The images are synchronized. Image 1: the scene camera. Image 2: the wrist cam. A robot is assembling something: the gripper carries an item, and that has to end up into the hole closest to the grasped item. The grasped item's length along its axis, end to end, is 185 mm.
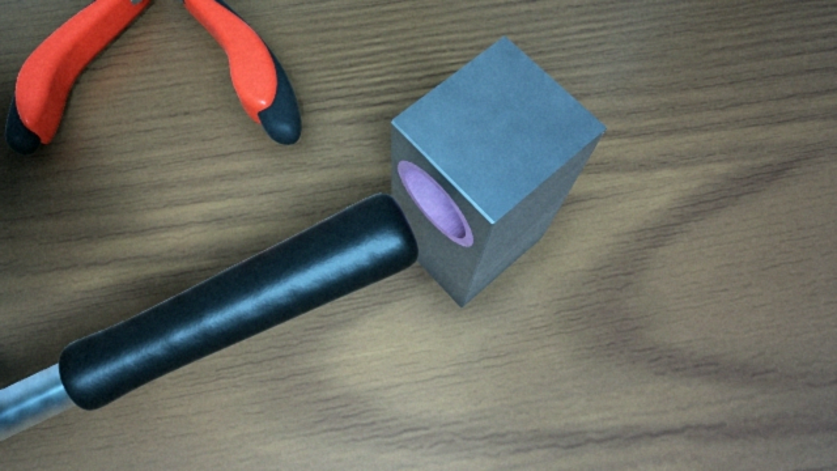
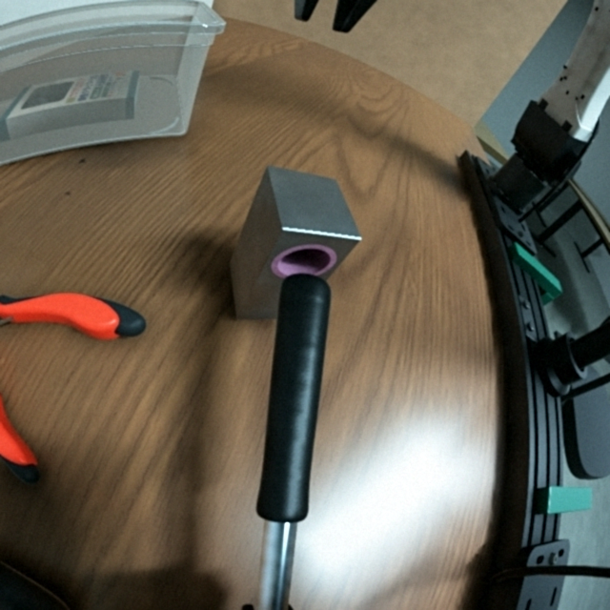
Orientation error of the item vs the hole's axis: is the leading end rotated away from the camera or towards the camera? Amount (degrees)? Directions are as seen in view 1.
towards, 12°
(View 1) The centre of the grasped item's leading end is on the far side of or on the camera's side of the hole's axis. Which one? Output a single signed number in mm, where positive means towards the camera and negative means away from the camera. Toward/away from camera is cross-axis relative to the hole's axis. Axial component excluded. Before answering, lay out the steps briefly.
View 1: leading end at (408, 223), hole at (434, 204)
View 2: leading end at (307, 280), hole at (304, 263)
Let g be the gap along the axis, d the offset away from view 1's camera, and s the offset downward in view 1
s ≈ -0.3 mm
In view 1 it looks 7.6 mm out along the axis: 0.95 g + 0.32 d = 7.6
In view 2 it looks -0.8 mm across the axis (right is positive): -0.75 d + 0.66 s = -0.8
Solving: g = 7.7 mm, d = 0.8 mm
So: -0.8
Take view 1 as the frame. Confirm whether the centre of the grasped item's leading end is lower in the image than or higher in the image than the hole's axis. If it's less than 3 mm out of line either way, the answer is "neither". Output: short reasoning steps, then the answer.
Leading end at (408, 223), hole at (434, 204)
Gap along the axis ≈ 7.7 mm
Pushed straight in, it lands at (432, 203)
Its miss has a component of 1.5 px up in the image
Scale that way ≈ 4.21 px/mm
Offset = 1.5 / 4.21 = 0.4 mm
So: neither
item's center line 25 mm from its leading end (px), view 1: (311, 268)
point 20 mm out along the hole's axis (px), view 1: (370, 256)
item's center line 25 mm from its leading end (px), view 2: (300, 343)
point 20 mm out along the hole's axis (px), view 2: (316, 308)
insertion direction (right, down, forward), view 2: [-0.22, -0.88, 0.43]
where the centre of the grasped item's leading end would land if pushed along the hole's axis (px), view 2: (302, 264)
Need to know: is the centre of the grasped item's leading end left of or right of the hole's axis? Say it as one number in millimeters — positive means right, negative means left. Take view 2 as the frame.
-0.8
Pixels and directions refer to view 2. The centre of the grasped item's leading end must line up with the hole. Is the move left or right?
right
